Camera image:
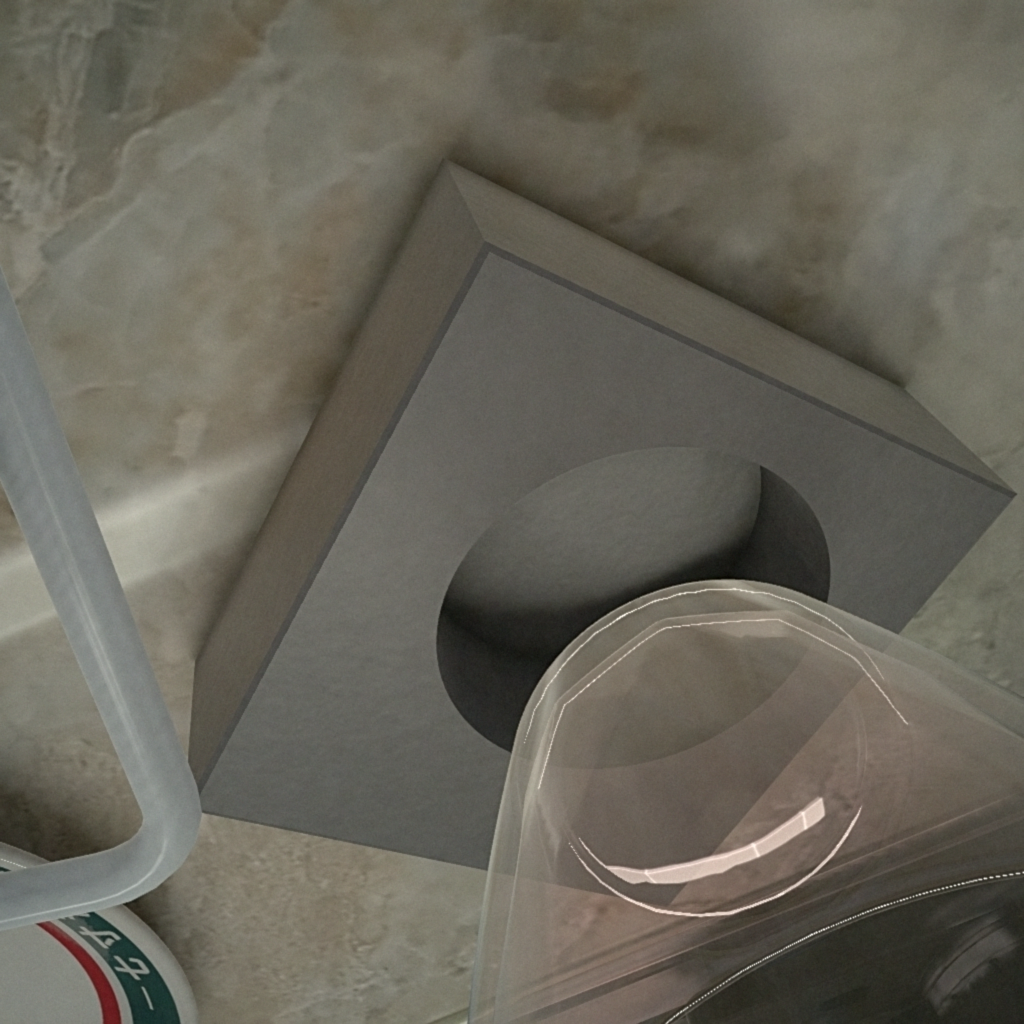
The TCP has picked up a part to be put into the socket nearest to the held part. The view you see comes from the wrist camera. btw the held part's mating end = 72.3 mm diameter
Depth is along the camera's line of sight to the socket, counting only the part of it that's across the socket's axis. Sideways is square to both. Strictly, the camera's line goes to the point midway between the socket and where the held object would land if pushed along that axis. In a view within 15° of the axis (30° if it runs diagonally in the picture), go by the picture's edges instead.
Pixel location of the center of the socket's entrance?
[637, 623]
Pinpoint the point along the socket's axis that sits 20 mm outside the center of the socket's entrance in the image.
[672, 699]
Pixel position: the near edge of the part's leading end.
[630, 598]
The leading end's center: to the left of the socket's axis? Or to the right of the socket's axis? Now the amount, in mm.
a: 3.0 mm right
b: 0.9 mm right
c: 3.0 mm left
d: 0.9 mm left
b
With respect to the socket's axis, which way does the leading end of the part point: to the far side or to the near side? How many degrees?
20.1° to the far side
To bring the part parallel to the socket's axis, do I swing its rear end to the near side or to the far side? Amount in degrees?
20.1° to the far side
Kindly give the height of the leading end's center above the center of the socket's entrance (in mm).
36.1
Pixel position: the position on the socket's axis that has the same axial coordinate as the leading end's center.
[704, 770]
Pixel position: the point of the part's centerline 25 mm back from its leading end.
[755, 856]
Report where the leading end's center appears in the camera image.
[708, 766]
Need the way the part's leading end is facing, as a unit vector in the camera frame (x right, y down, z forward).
[-0.07, -0.25, 0.97]
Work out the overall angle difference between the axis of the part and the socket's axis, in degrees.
20.1
